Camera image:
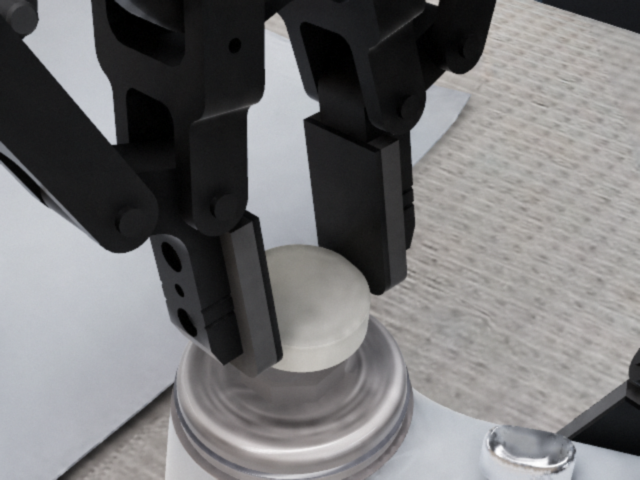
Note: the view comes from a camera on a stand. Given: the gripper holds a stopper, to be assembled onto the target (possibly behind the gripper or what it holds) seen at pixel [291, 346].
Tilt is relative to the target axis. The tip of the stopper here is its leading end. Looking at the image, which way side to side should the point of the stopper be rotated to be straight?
Right
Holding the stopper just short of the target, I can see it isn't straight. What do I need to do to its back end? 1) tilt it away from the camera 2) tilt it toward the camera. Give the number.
1
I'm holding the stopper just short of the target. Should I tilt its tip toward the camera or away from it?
Toward the camera.
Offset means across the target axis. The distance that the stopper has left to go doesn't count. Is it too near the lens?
No
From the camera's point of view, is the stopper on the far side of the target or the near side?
The far side
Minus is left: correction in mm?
-1.8 mm
